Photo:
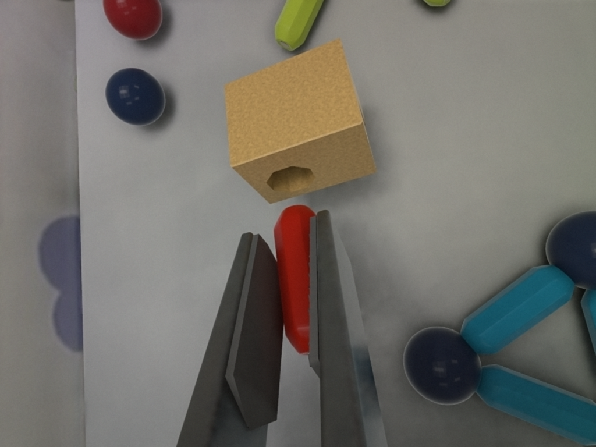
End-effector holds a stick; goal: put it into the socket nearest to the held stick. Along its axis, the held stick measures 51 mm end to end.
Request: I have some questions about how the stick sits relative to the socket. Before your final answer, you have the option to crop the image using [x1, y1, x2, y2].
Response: [170, 110, 400, 340]
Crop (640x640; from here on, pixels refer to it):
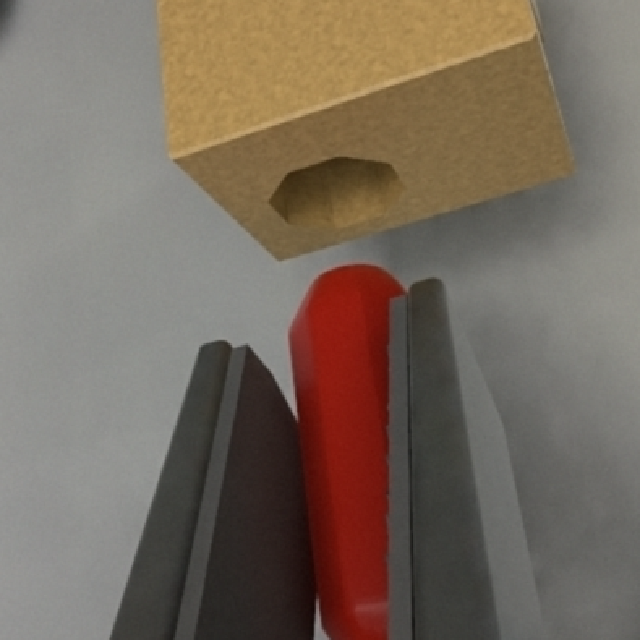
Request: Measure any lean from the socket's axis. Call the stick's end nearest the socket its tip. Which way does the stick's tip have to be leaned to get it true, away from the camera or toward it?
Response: Toward
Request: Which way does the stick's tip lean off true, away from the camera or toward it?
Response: Away
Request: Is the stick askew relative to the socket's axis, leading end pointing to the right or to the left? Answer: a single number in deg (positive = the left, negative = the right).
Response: 0
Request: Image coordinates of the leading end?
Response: x=350, y=283
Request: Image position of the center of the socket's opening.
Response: x=337, y=195
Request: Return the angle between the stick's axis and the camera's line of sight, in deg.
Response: 61
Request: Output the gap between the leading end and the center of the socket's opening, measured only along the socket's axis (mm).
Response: 14.0
